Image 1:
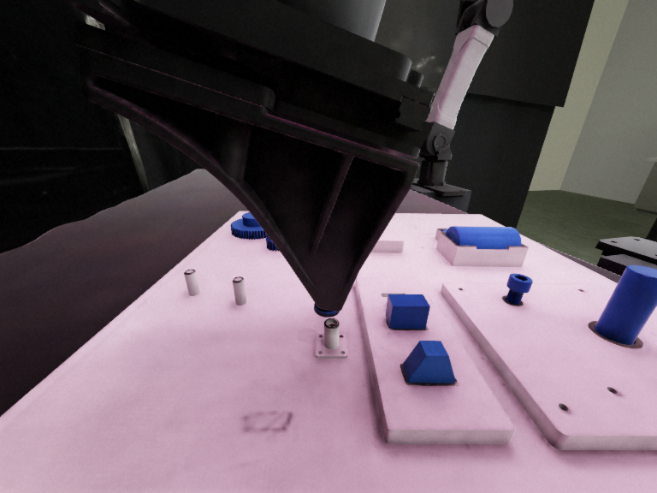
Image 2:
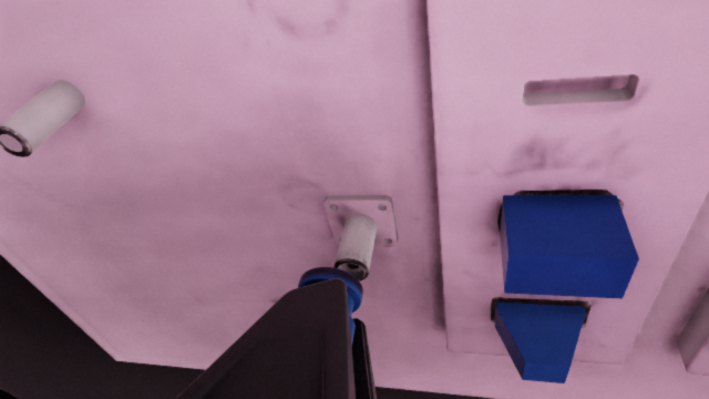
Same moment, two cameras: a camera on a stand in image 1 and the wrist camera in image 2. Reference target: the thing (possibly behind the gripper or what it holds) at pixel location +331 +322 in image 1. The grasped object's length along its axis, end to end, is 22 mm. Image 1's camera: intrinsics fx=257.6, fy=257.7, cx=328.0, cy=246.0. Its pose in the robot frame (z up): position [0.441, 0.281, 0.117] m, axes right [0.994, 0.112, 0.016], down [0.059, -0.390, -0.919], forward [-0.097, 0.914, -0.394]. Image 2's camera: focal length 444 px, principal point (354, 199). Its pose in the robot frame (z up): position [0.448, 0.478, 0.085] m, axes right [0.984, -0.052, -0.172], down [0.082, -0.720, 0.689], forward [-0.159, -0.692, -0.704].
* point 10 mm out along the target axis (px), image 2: (342, 308)

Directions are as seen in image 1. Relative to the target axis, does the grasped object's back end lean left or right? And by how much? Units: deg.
2 degrees right

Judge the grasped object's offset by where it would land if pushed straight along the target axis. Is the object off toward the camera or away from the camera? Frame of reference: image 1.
away from the camera

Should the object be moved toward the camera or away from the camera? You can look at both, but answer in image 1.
toward the camera

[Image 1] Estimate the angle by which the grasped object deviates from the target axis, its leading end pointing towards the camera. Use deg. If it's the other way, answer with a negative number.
1
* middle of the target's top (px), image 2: (350, 271)
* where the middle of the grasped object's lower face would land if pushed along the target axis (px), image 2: (337, 263)
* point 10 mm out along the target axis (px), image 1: (332, 307)
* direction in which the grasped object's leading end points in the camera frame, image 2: [0.14, -0.68, 0.72]
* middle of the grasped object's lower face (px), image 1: (327, 309)
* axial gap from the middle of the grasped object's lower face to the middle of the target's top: 6.4 mm
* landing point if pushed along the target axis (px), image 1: (326, 319)
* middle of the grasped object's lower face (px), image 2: (331, 285)

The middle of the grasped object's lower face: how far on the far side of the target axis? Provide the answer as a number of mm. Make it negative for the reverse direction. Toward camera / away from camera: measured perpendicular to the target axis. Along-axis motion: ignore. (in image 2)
-2.0
